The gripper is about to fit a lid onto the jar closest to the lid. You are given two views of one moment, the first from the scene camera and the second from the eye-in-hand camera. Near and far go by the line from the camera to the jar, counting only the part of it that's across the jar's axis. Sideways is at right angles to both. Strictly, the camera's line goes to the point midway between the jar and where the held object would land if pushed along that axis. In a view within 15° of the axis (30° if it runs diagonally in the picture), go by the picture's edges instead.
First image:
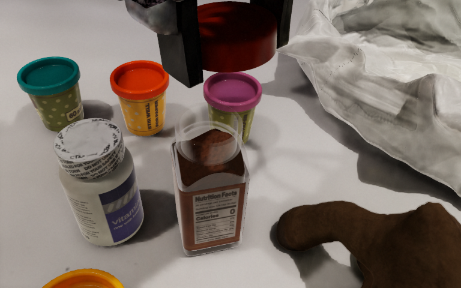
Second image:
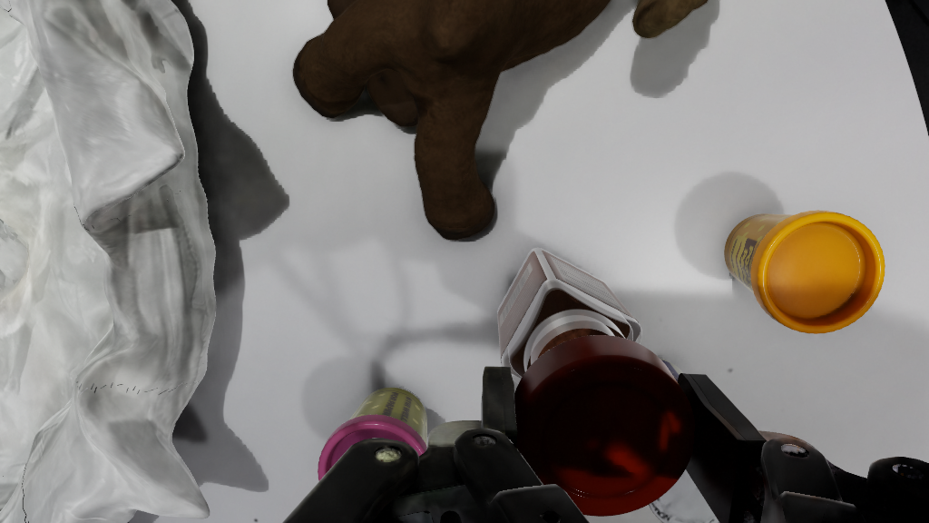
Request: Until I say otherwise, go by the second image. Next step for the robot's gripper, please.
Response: Tilt the lid's rear end 5 degrees nearer to the camera, pivoting on its leading end. Move the lid 1 mm to the right and 9 mm further from the camera. Then push it straight on.
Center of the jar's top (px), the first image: (208, 122)
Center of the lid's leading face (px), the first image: (228, 48)
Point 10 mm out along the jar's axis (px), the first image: (209, 108)
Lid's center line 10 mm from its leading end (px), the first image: (227, 27)
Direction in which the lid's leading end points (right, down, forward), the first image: [0.02, 0.75, 0.66]
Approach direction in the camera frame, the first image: [-0.05, 0.72, 0.69]
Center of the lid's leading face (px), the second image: (595, 412)
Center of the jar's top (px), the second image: (582, 374)
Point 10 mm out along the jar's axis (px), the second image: (587, 386)
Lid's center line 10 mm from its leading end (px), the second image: (602, 433)
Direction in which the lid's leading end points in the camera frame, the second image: [0.01, -0.26, 0.96]
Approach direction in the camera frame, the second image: [0.03, -0.19, 0.98]
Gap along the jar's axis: 48 mm
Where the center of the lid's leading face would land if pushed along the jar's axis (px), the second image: (570, 352)
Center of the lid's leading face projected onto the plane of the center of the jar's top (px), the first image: (224, 126)
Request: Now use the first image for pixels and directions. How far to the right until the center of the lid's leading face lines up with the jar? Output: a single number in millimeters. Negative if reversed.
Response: -9
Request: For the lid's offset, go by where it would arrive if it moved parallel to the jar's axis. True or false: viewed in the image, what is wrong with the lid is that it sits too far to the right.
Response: True
